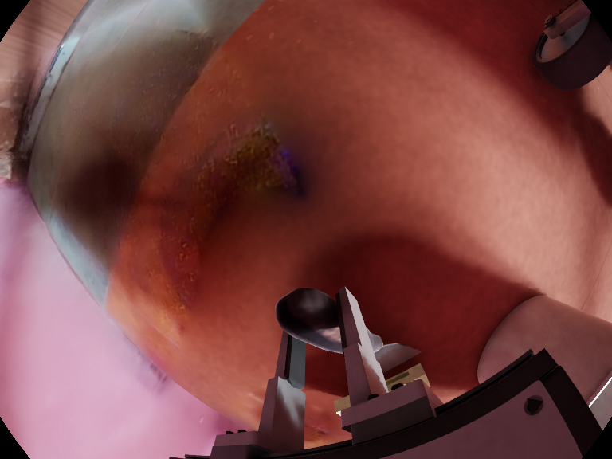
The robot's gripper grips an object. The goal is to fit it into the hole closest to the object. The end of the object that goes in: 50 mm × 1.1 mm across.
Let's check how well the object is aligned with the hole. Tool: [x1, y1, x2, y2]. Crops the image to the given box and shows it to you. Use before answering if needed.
[290, 170, 530, 410]
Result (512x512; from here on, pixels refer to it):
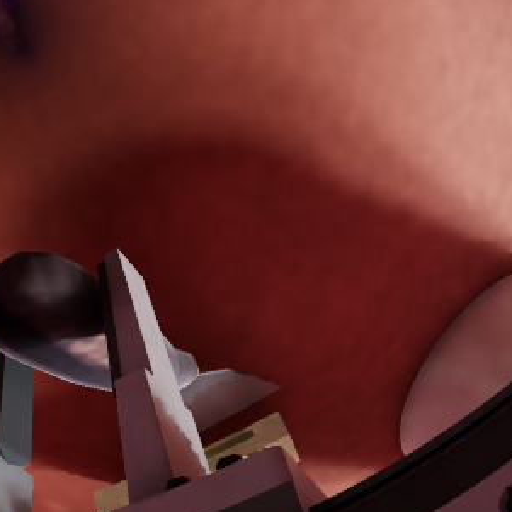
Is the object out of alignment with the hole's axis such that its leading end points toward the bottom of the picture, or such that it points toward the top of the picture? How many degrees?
17 deg up
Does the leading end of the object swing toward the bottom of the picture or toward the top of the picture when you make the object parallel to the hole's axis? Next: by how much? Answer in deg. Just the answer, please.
17 deg down
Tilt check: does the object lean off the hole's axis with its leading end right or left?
Right
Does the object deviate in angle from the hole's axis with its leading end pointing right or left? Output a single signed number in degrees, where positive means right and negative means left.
8
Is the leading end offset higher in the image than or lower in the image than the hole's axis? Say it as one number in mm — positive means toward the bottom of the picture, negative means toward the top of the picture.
-10.9
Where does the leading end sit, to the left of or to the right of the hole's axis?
Right
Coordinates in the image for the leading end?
(238, 410)
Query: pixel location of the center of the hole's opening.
(208, 454)
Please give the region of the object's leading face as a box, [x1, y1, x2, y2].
[197, 386, 280, 433]
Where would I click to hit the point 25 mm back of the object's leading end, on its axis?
(224, 404)
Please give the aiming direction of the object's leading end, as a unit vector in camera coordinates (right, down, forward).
[0.59, 0.57, 0.58]
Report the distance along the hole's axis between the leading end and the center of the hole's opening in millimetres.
14.1 mm
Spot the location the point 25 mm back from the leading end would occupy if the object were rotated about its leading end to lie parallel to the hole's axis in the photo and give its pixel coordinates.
(226, 388)
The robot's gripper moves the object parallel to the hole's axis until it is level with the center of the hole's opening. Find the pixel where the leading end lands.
(244, 421)
